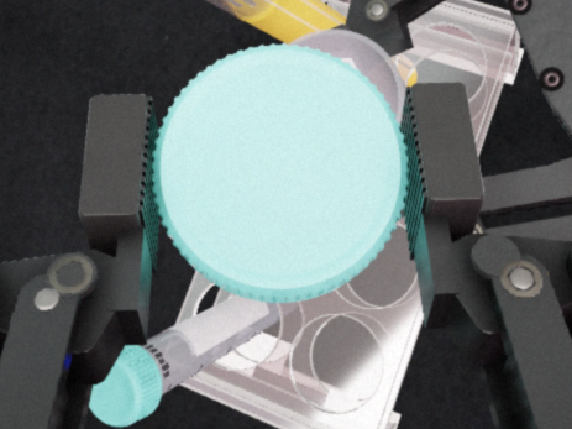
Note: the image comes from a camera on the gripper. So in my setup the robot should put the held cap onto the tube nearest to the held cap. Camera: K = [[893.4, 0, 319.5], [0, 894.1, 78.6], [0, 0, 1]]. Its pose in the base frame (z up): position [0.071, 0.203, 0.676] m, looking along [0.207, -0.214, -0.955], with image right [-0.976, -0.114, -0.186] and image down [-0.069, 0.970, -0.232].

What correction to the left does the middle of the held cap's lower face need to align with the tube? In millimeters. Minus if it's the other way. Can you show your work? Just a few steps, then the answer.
Leading end at (280, 178), tube at (329, 101)
Gap along the axis ≈ 36.7 mm
Pushed straight on, it lands at (326, 204)
Its miss has a component of 3.0 px to the left
Scale that way ≈ 5.35 px/mm
Offset = 3.0 / 5.35 = 0.6 mm
Answer: -0.6
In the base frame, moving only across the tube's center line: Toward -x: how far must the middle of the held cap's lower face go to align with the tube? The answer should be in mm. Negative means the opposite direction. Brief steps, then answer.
Move to the right ≈ 0.6 mm, along [-0.99, -0.12, 0.00]
Move toward the bottom of the picture ≈ -19.2 mm, along [-0.12, 0.99, 0.00]
x: 0.6 × -0.99 + -19.2 × -0.12 = 1.7 mm
Answer: -1.7
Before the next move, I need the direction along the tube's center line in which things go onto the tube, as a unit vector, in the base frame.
[0.00, 0.00, -1.00]
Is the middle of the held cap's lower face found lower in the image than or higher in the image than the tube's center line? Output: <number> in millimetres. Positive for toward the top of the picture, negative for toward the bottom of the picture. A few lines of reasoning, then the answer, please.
Leading end at (280, 178), tube at (329, 101)
Gap along the axis ≈ 36.7 mm
Pushed straight on, it lands at (326, 204)
Its miss has a component of 103.2 px toward the bottom of the picture
Scale that way ≈ 5.38 px/mm
Offset = 103.2 / 5.38 = 19.2 mm
Answer: -19.2
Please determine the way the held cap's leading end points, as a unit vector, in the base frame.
[0.23, 0.02, -0.97]
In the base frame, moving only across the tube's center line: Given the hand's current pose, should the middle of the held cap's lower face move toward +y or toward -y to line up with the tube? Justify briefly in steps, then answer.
Move to the right ≈ 0.6 mm, along [-0.99, -0.12, 0.00]
Move toward the bottom of the picture ≈ -19.2 mm, along [-0.12, 0.99, 0.00]
y: 0.6 × -0.12 + -19.2 × 0.99 = -19.1 mm
Answer: -y
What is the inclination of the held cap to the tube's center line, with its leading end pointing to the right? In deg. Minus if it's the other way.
-14
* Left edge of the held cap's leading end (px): (159, 178)
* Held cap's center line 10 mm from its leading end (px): (281, 169)
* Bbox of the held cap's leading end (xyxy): [160, 63, 399, 301]
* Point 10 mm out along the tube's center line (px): (319, 89)
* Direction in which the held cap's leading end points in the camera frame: [-0.05, 0.23, 0.97]
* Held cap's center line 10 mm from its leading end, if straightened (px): (263, 169)
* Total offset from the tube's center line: 19.2 mm
